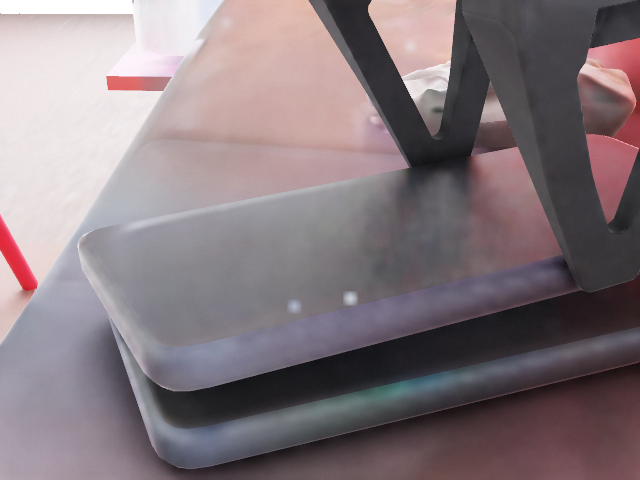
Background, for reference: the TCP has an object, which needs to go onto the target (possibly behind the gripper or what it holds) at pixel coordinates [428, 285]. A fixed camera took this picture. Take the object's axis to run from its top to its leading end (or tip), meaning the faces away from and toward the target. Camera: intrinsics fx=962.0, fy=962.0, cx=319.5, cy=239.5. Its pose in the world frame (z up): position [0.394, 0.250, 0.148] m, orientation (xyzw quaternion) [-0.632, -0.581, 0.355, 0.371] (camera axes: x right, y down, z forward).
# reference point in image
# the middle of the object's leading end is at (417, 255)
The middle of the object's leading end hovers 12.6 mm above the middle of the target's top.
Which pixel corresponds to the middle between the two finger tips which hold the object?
(513, 227)
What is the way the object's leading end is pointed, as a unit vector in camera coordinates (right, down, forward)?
[0.08, 0.92, 0.38]
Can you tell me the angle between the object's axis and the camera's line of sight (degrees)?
67
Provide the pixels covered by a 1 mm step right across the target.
3.7
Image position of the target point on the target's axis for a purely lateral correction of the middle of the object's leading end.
(430, 244)
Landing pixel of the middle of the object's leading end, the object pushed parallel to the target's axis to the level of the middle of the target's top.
(415, 296)
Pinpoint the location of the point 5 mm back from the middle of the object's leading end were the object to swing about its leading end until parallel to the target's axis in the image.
(417, 238)
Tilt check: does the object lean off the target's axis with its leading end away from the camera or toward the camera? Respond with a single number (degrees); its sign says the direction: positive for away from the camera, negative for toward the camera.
-6
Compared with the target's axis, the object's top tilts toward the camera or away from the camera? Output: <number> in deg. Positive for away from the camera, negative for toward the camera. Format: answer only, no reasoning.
6
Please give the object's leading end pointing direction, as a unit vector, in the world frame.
[0.11, 0.06, -0.99]
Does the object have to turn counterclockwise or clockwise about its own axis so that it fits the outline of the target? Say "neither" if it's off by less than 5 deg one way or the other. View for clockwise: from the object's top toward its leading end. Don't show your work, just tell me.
neither
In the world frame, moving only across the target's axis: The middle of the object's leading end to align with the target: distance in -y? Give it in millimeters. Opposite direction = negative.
-4
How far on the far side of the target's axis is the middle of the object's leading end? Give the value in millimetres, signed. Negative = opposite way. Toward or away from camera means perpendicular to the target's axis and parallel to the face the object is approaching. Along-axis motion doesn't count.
-6
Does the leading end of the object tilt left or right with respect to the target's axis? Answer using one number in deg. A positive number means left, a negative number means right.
-4
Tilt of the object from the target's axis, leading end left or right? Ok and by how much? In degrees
4 deg right
